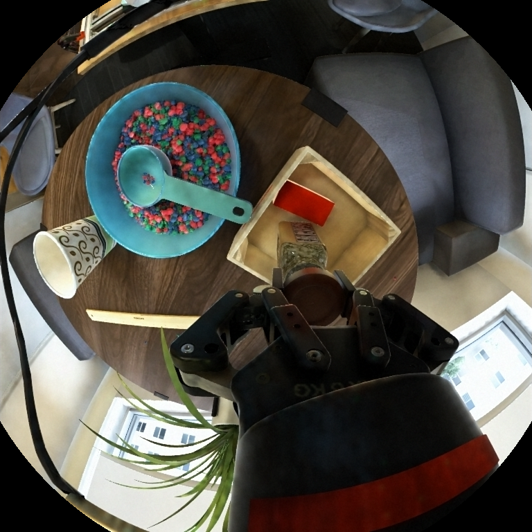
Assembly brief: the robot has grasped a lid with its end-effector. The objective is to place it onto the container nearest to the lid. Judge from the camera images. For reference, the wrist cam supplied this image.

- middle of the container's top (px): (306, 282)
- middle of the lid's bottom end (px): (310, 296)
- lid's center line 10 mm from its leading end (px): (312, 303)
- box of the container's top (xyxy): [283, 262, 328, 300]
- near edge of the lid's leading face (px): (303, 268)
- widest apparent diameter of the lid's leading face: 63 px
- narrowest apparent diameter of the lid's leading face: 54 px
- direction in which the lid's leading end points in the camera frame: [0.06, -0.36, 0.93]
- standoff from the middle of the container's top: 22 mm
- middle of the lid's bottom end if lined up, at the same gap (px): (310, 298)
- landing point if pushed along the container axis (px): (306, 280)
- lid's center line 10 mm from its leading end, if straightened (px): (313, 305)
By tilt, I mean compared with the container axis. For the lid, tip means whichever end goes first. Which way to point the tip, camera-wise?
Toward the camera.
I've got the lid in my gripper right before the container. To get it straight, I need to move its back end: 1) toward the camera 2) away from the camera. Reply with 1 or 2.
2
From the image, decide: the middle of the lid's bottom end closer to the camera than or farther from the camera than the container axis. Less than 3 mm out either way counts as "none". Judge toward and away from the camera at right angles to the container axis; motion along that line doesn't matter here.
none
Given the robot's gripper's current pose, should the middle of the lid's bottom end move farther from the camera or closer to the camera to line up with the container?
farther
